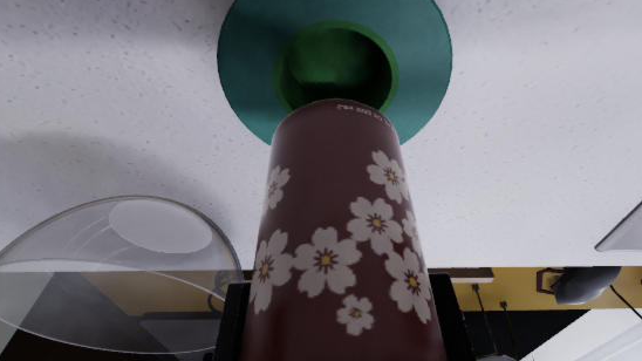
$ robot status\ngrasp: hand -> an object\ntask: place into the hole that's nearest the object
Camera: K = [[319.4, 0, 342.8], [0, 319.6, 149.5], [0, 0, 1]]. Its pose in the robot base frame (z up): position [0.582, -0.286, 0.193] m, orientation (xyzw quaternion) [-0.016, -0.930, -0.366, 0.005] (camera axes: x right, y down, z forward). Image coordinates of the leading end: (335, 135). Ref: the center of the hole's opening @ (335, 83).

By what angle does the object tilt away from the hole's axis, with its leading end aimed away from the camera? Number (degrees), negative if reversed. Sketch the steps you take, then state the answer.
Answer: If it were straight, the object would be seen about 40° from end-on
It's seen about 46° from end-on
Its back end leans 46 - 40 = 6° away from the camera, so its leading end points toward the camera
=> -6

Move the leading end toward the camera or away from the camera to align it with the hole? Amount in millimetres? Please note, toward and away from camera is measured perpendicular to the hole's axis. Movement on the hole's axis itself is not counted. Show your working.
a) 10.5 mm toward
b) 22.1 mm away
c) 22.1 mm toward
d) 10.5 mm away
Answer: Leading end at (335, 135), hole at (335, 83)
Gap along the axis ≈ 29.3 mm
Pushed straight in, it lands at (334, 100)
Its miss has a component of 17.0 px away from the camera
Scale that way ≈ 1.62 px/mm
Offset = 17.0 / 1.62 = 10.5 mm
=> a

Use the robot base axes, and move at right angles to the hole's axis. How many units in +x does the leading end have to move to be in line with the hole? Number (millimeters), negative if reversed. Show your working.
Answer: Move right ≈ 0.6 mm, along [-1.00, 0.04, 0.00]
Move away from the camera ≈ -10.5 mm, along [0.04, 1.00, 0.00]
x: 0.6 × -1.0 + -10.5 × 0.04 = -1.0 mm
=> -1.0

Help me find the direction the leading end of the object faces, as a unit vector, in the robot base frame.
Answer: [0.02, -0.09, -1.00]

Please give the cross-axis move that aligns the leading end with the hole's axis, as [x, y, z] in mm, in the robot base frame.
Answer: [-1.0, -10.5, 0.0]

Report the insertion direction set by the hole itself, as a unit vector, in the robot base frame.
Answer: [0.00, 0.00, -1.00]

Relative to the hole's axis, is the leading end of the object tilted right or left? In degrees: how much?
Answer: Left, 1°

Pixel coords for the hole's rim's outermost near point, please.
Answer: (335, 28)

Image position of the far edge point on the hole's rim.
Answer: (336, 127)

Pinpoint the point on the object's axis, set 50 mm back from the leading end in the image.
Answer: (338, 232)

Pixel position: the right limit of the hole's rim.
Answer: (391, 83)

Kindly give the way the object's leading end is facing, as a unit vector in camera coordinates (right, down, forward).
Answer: [-0.04, -0.75, 0.66]
